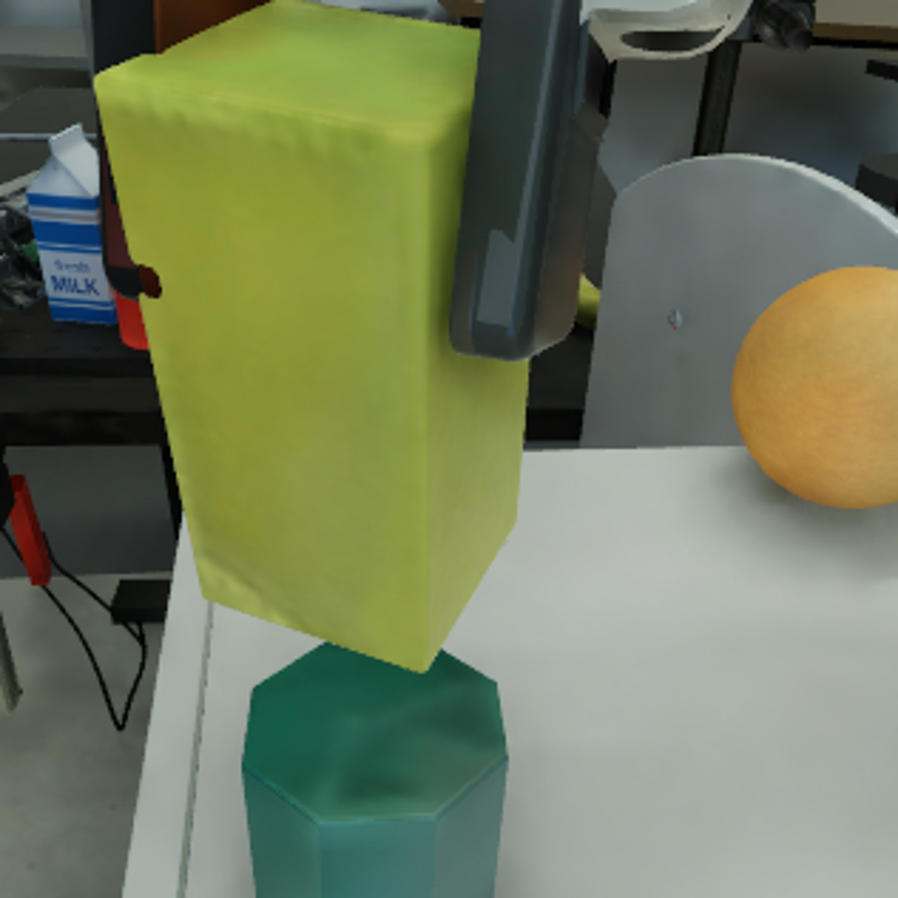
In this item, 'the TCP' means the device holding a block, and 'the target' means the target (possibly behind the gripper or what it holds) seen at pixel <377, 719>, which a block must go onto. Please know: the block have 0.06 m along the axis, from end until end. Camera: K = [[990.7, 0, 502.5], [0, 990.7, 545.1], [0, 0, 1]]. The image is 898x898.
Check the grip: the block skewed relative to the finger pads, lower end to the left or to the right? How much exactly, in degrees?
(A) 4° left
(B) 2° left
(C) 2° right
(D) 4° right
B

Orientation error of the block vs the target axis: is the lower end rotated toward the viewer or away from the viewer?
Away

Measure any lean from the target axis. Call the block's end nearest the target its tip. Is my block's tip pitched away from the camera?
Yes.

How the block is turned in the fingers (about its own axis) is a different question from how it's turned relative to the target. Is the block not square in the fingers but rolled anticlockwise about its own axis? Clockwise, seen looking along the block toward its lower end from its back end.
No

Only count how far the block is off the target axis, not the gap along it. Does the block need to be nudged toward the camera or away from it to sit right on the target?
Away from it

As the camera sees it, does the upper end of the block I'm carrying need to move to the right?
Yes

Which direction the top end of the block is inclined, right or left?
It is inclined to the left.

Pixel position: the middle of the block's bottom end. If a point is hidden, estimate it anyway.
[367, 560]

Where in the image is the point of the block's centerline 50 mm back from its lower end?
[346, 167]

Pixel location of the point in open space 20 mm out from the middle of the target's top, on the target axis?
[377, 611]

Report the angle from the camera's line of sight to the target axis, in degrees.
45°

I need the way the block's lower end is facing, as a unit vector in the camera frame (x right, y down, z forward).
[-0.05, 0.74, 0.67]

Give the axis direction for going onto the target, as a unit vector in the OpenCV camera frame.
[-0.07, 0.82, 0.57]

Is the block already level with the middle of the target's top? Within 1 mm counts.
No

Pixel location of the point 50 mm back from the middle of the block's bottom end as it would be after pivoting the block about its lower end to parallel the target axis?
[365, 148]

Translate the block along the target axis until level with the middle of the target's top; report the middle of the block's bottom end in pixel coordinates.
[368, 726]
